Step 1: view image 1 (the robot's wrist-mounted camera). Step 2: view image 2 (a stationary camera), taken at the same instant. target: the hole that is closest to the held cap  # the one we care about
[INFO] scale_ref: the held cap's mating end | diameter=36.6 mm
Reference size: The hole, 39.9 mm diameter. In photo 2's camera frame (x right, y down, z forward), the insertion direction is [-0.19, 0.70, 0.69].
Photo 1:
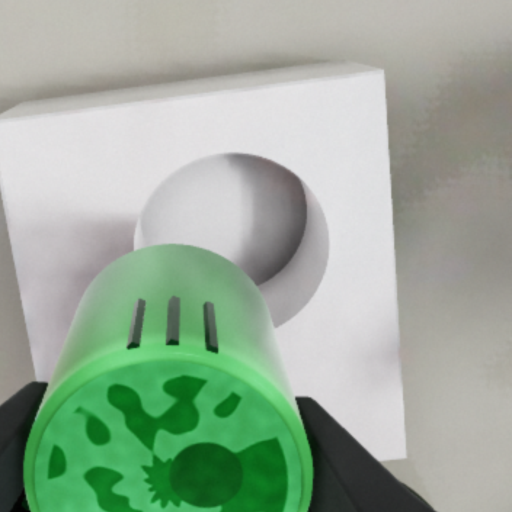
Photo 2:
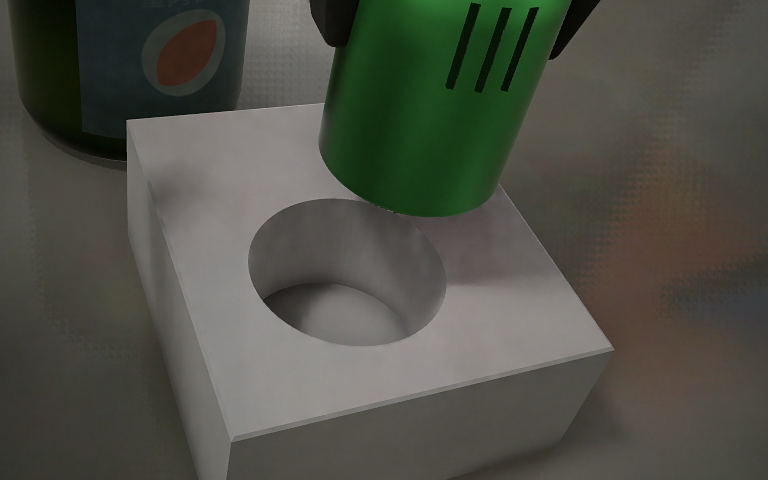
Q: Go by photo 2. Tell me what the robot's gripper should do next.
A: Shift the held cap 6 mm to the left and 15 mm toward the viewer. Then guide it straight in.
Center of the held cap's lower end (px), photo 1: (172, 338)
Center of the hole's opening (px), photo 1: (231, 248)
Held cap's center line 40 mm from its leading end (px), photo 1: (168, 461)
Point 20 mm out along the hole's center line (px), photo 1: (239, 282)
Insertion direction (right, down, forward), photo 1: [0.02, -0.25, 0.97]
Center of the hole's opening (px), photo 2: (349, 266)
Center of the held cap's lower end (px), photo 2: (409, 153)
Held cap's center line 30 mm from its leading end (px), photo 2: (448, 21)
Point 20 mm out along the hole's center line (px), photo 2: (367, 192)
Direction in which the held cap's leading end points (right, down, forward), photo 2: [-0.20, 0.70, 0.69]
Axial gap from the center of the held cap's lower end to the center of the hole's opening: 19 mm
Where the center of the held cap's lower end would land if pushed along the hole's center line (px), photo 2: (390, 224)
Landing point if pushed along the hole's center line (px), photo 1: (173, 300)
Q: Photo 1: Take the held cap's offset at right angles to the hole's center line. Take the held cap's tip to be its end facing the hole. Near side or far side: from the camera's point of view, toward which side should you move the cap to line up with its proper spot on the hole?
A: Near side
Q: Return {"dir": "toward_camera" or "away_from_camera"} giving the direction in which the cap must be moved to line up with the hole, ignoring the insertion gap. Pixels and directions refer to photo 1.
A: {"dir": "toward_camera"}
